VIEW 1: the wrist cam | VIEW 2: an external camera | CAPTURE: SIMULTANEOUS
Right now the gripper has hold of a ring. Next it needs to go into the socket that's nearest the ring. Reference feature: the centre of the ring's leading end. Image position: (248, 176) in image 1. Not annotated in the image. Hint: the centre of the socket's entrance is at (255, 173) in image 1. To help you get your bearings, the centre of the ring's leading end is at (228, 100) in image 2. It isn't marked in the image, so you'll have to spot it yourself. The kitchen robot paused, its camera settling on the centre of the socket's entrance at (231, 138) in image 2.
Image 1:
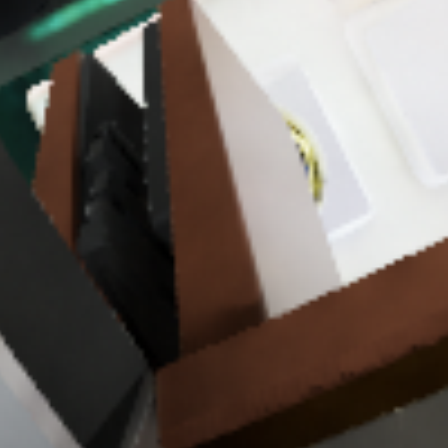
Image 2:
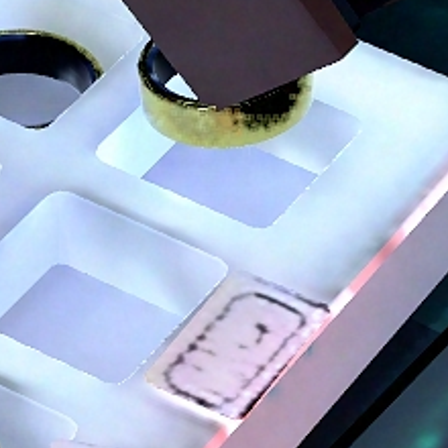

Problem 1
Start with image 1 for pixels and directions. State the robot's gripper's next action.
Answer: Tilt the ring's tail end 8.3° up in the image and 2.6° away from the camera, pivoting on its leading end. Then push it straight in.
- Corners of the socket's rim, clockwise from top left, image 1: (142, 134), (293, 51), (376, 214), (219, 292)
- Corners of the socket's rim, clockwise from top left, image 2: (92, 155), (198, 51), (366, 122), (265, 231)
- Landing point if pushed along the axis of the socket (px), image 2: (225, 140)
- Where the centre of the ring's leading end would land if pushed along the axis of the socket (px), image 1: (261, 173)
